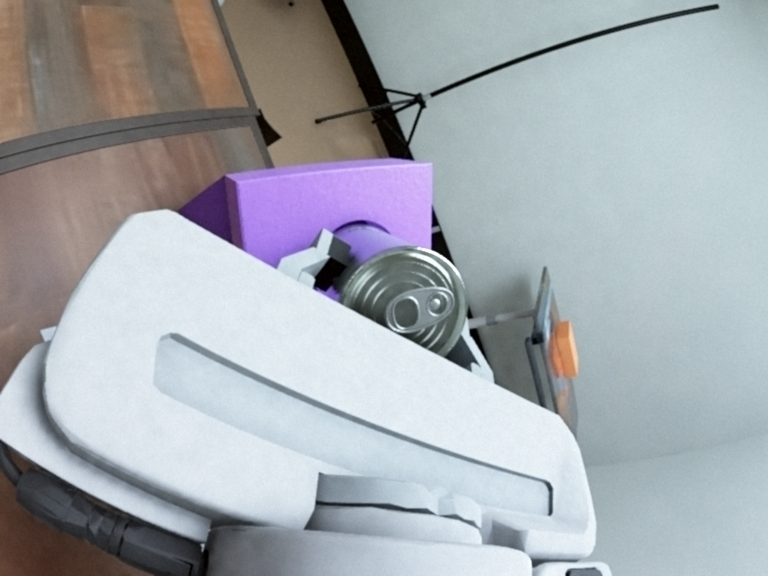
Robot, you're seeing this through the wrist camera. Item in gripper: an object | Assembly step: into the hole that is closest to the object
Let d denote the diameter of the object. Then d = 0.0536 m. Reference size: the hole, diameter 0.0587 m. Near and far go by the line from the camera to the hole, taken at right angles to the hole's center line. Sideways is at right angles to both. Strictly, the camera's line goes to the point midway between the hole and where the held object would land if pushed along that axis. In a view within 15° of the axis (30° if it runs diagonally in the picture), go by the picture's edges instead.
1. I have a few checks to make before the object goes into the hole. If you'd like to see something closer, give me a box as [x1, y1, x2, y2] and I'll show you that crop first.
[240, 150, 520, 430]
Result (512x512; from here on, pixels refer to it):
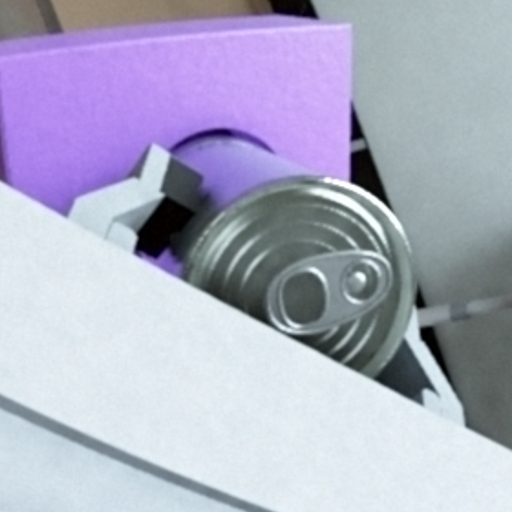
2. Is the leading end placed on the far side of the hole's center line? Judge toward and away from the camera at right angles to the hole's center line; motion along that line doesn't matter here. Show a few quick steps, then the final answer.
Leading end at (219, 217), hole at (215, 213)
Gap along the axis ≈ 7.9 mm
Pushed straight in, it lands at (209, 210)
Its miss has a component of 6.5 px towards the camera
Scale that way ≈ 2.52 px/mm
Offset = 6.5 / 2.52 = 2.6 mm
Final answer: No
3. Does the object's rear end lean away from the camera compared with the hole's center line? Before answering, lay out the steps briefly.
If it were straight, the object would be seen about 32° from end-on
It's seen about 16° from end-on
Its rear end leans 32 - 16 = 16° towards the camera, so its leading end points away from the camera
Final answer: No
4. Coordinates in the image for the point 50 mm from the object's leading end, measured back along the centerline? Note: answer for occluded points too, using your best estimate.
(257, 256)
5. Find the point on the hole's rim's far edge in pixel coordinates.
(273, 251)
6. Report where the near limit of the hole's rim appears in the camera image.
(150, 169)
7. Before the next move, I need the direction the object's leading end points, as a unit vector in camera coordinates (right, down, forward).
[-0.26, -0.25, 0.93]
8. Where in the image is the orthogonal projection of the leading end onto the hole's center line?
(226, 220)
